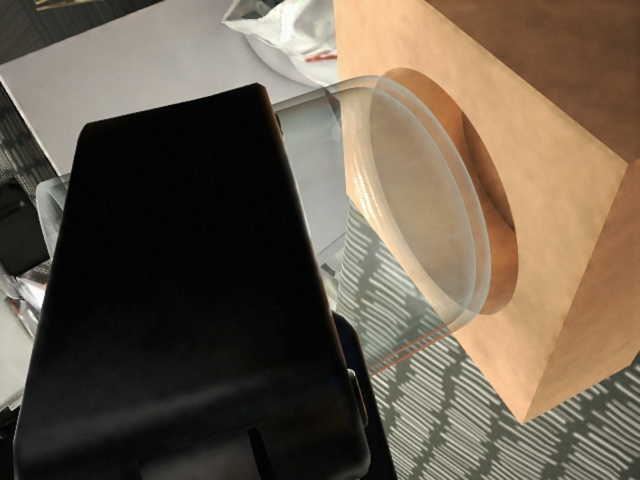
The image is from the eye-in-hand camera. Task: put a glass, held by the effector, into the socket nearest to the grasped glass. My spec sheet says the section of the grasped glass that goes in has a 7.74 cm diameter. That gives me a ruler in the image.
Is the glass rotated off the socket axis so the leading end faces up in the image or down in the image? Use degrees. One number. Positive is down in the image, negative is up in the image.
0.2
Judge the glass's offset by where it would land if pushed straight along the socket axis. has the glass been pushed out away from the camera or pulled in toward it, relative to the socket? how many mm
pulled in toward the camera, 11 mm
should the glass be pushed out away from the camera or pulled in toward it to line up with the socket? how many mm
pushed out away from the camera, 11 mm
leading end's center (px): (419, 197)
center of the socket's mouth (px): (433, 195)
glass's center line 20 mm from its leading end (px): (357, 224)
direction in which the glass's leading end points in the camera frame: [0.89, -0.38, 0.23]
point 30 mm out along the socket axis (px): (346, 233)
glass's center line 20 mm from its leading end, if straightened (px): (357, 224)
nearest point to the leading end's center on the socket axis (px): (408, 206)
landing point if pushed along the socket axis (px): (446, 186)
